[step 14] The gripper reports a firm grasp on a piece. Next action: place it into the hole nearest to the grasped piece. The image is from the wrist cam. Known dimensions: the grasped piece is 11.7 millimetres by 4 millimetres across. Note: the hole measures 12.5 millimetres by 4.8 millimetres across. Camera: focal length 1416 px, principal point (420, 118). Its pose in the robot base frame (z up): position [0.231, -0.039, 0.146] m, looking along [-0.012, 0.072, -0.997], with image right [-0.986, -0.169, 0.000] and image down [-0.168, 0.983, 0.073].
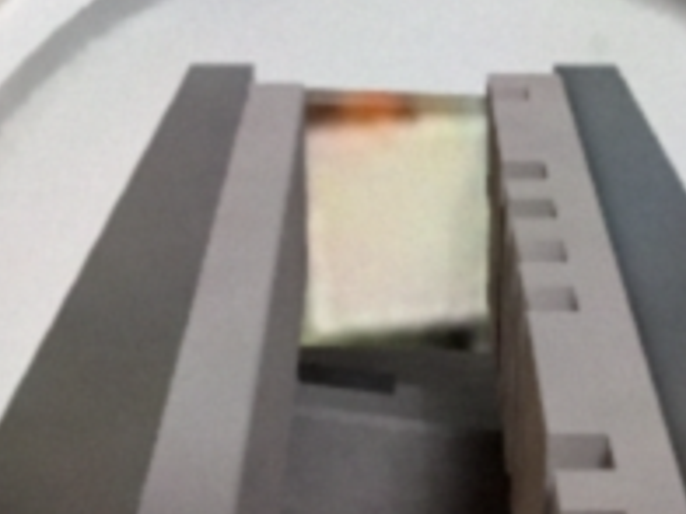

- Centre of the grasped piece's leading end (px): (397, 335)
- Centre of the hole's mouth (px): (292, 371)
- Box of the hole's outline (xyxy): [183, 348, 395, 395]
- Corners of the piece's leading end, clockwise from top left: (299, 319), (494, 326), (499, 352), (295, 345)
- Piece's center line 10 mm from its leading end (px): (404, 171)
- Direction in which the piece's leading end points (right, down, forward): [-0.05, 0.97, 0.23]
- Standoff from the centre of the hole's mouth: 3.6 mm
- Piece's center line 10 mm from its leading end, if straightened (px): (419, 167)
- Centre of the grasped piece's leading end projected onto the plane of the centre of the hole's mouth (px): (389, 395)
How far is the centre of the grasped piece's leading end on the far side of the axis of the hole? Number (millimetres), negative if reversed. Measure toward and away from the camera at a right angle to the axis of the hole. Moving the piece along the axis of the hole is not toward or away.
-2.7
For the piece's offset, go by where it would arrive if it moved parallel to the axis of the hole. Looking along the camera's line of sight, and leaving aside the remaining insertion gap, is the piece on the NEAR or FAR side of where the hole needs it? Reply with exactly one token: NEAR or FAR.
NEAR
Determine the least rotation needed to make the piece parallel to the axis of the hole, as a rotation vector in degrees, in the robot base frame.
[9, 0, -5]
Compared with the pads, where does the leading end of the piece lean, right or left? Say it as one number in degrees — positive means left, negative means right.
3
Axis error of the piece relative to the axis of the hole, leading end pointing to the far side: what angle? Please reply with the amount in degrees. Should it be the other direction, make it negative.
9
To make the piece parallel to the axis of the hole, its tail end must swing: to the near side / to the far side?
Far side
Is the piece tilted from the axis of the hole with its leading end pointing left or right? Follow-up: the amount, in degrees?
5° right
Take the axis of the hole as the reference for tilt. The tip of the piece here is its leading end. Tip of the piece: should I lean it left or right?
Left.
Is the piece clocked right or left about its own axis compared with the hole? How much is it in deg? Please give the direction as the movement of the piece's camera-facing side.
3° right
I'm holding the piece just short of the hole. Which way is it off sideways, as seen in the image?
Right.
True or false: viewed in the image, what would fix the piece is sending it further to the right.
False
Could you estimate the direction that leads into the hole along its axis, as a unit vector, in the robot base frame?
[-0.04, 1.00, 0.00]
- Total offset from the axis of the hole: 6.5 mm
